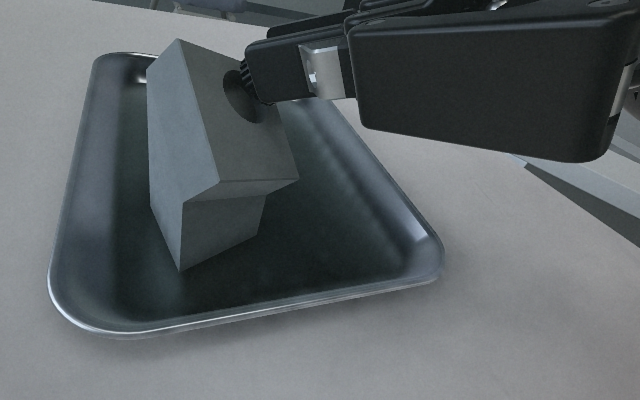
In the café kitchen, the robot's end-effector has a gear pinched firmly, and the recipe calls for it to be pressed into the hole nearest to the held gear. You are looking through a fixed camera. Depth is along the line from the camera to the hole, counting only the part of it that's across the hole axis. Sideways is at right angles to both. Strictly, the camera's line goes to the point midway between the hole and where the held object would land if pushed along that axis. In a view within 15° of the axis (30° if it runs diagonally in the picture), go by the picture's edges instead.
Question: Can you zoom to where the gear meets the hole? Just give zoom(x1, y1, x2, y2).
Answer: zoom(170, 20, 300, 150)
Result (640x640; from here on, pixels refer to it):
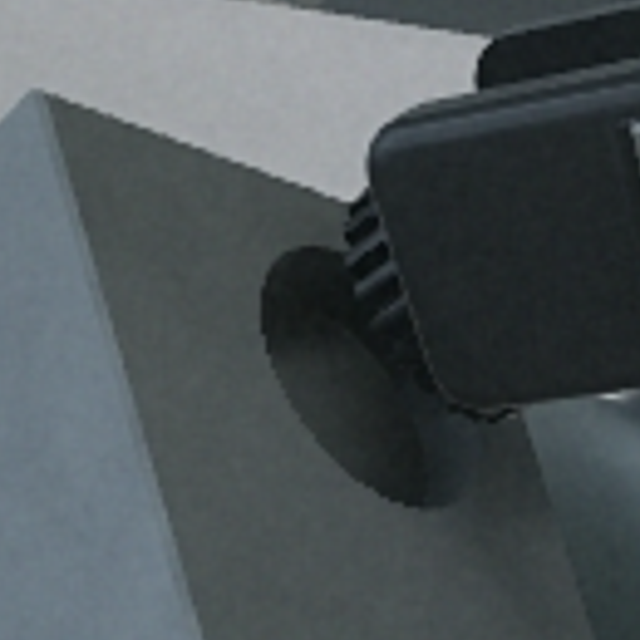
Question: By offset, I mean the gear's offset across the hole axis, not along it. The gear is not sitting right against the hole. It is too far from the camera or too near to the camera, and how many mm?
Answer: Too far from the camera, by 9.0 mm.
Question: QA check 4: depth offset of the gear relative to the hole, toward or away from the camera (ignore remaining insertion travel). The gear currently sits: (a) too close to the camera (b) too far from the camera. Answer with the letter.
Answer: b
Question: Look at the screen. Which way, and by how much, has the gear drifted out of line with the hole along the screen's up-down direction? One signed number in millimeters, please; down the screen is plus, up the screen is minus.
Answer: -1.7 mm
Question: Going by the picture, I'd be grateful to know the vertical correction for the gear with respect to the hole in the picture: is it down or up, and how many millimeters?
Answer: Down, 1.7 mm
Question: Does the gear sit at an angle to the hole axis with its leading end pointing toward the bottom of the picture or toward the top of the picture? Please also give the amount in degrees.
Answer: up, 2°
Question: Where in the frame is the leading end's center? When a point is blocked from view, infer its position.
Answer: [435, 309]
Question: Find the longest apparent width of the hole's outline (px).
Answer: 304 px
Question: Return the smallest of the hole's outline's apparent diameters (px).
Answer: 162 px
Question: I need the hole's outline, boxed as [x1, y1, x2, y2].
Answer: [261, 245, 481, 509]
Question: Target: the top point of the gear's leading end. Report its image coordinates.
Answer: [358, 193]
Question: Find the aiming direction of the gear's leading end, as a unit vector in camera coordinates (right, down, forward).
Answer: [-0.81, 0.31, 0.50]
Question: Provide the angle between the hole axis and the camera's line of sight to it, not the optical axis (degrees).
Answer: 55°
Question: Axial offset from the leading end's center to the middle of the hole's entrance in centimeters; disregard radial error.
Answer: 0.29 cm
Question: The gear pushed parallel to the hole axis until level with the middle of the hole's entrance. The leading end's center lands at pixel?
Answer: [412, 326]
